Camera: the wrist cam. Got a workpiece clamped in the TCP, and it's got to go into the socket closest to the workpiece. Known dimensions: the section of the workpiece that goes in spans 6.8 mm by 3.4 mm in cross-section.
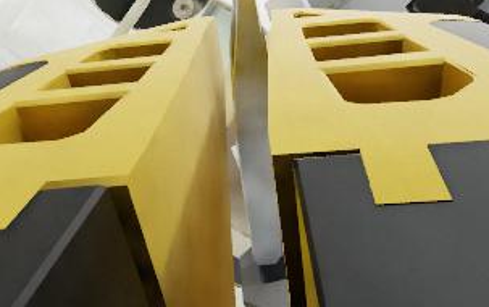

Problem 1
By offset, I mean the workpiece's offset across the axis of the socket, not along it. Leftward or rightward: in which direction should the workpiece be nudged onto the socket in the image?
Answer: Rightward
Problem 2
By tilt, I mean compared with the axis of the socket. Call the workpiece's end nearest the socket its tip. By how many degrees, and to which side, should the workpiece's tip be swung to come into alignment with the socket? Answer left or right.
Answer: 8.6 degrees, right
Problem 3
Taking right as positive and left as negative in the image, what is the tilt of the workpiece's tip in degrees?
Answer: -8.6°
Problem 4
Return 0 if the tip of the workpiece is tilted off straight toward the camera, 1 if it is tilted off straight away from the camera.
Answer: 1
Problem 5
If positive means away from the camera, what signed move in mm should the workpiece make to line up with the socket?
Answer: -2 mm
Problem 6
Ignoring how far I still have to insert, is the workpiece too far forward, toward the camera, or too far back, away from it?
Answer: It's too far back.
